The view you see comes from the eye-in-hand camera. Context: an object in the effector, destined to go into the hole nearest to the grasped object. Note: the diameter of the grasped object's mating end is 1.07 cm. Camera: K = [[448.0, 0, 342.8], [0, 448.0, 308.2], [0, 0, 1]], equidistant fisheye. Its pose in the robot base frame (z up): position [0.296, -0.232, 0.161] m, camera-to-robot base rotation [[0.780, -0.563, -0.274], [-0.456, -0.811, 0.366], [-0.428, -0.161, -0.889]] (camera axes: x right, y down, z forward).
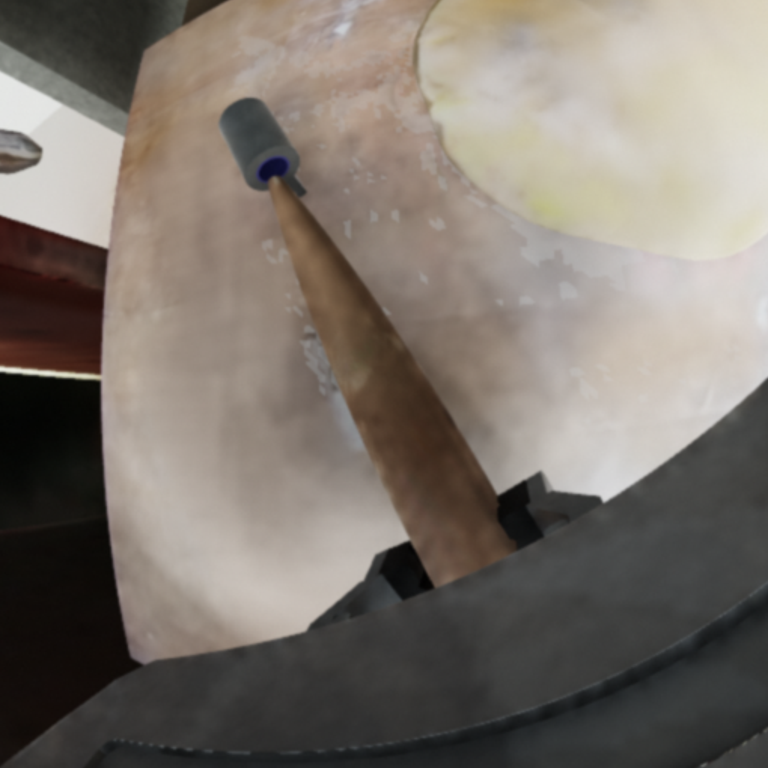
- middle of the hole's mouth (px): (273, 169)
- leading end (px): (273, 179)
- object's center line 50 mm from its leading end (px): (324, 273)
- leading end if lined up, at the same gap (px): (276, 174)
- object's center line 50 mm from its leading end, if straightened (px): (328, 276)
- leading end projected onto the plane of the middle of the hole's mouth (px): (271, 174)
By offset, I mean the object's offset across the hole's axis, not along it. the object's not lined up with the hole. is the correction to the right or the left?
to the right
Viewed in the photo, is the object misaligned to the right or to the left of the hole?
Left
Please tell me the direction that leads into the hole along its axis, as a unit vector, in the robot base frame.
[0.00, 1.00, 0.00]
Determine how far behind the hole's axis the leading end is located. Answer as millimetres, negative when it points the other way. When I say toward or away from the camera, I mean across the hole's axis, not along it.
2
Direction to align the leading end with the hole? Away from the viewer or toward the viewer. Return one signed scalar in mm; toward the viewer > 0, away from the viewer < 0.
2
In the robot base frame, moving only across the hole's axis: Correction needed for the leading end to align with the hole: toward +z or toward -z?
+z
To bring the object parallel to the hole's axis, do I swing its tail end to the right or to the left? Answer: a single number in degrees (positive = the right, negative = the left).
1
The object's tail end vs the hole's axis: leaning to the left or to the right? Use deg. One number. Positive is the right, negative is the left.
-1
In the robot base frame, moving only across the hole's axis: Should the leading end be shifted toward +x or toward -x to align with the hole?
+x
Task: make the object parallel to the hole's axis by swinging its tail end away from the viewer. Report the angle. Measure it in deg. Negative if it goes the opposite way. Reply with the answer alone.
3
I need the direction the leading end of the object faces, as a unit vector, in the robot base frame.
[0.00, 1.00, -0.06]
